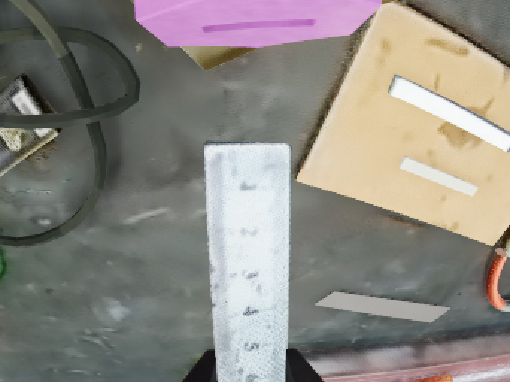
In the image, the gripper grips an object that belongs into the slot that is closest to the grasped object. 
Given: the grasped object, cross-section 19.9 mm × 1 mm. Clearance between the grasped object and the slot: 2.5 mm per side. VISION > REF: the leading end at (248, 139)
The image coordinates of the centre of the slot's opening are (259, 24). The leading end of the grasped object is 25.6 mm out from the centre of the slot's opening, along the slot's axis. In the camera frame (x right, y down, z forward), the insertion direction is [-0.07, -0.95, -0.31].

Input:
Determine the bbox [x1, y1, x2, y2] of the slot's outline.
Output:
[200, 19, 317, 32]
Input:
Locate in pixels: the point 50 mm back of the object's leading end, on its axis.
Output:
(251, 343)
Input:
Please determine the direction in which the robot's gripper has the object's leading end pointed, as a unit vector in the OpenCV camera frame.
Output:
[0.00, -0.95, -0.31]
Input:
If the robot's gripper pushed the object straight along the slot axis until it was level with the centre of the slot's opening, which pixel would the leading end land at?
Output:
(240, 26)
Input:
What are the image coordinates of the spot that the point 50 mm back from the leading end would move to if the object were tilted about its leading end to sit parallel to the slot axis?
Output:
(263, 342)
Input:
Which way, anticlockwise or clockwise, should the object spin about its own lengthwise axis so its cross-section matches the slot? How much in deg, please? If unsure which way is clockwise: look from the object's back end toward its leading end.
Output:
anticlockwise, 16°
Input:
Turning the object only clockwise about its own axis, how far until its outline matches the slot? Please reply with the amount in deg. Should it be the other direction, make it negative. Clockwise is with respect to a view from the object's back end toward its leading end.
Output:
-16
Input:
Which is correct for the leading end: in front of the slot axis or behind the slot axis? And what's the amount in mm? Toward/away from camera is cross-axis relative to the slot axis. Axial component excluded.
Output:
0 mm
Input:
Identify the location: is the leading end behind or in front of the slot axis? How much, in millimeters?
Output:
0 mm
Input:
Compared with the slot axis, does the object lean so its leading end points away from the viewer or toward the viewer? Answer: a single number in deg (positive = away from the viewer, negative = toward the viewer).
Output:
0
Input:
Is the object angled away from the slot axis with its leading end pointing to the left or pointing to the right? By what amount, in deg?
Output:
right, 4°
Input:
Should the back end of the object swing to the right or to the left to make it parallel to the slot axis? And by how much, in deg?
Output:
right, 4°
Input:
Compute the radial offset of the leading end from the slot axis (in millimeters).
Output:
4 mm
